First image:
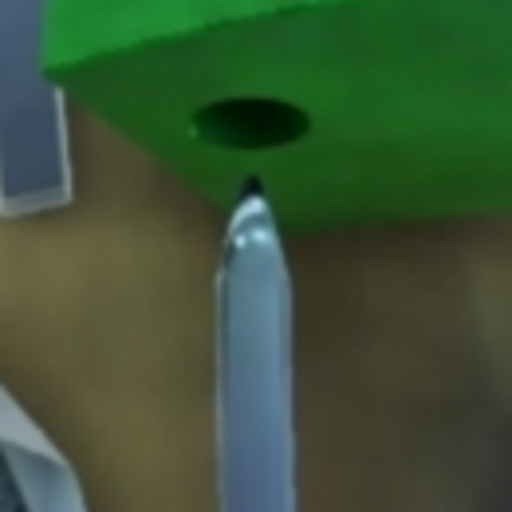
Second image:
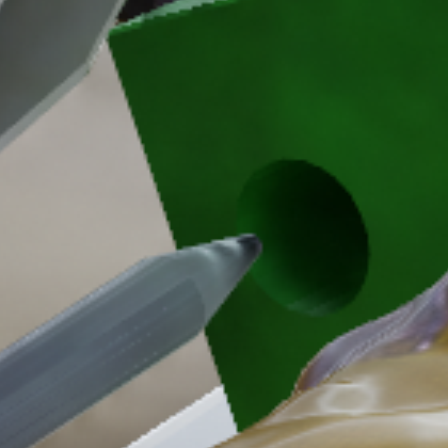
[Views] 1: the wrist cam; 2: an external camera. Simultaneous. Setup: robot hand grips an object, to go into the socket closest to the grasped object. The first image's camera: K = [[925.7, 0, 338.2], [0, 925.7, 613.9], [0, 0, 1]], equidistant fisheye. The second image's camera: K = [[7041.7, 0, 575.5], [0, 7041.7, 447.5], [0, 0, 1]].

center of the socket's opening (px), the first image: (248, 124)
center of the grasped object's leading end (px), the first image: (251, 177)
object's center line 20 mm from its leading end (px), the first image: (255, 357)
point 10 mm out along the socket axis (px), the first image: (248, 205)
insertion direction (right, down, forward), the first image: [-0.02, -1.00, -0.08]
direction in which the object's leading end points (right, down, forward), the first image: [-0.02, -0.98, -0.19]
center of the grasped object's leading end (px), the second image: (252, 244)
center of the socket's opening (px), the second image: (302, 237)
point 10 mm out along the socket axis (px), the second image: (230, 271)
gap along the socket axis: 7 mm
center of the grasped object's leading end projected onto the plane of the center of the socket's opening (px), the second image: (304, 219)
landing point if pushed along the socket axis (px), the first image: (251, 118)
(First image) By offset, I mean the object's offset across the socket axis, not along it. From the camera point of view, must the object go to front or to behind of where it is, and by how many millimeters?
To behind, 2 mm
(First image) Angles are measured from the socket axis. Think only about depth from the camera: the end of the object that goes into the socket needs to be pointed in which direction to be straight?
Away from the camera
